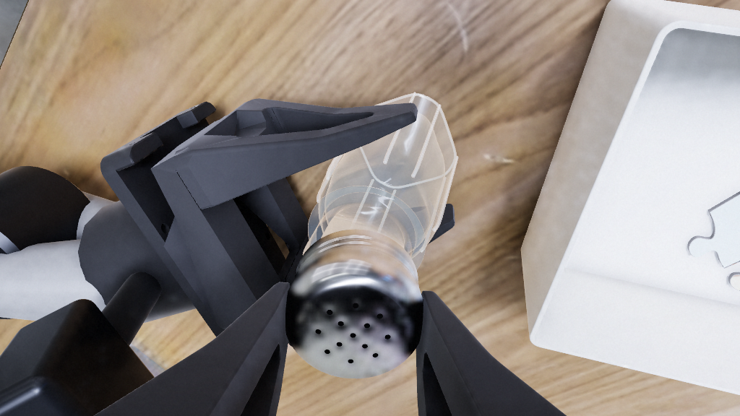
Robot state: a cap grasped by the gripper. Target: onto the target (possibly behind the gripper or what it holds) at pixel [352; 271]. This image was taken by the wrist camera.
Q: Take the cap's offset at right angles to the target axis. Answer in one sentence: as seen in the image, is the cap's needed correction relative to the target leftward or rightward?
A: Its needed correction is leftward.
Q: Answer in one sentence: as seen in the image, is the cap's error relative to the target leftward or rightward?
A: Its error is rightward.
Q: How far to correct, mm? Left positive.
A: 2.3 mm
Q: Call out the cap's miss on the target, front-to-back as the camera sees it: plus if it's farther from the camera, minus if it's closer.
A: -0.9 mm
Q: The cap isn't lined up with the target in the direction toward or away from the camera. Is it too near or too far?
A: Too near
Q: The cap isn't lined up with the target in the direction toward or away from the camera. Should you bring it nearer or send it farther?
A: Farther
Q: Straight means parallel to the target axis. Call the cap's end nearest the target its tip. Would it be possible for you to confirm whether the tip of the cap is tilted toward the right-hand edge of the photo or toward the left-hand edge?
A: It is tilted toward the left-hand edge.
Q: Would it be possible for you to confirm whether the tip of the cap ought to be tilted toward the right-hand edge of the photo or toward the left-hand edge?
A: It ought to be tilted toward the right-hand edge.
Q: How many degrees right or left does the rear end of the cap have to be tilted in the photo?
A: 10° left.
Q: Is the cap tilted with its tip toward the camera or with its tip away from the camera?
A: It's tilted 10° with its tip away from the camera.
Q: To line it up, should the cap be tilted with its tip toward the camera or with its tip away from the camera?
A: Tilt it 10° with its tip toward the camera.
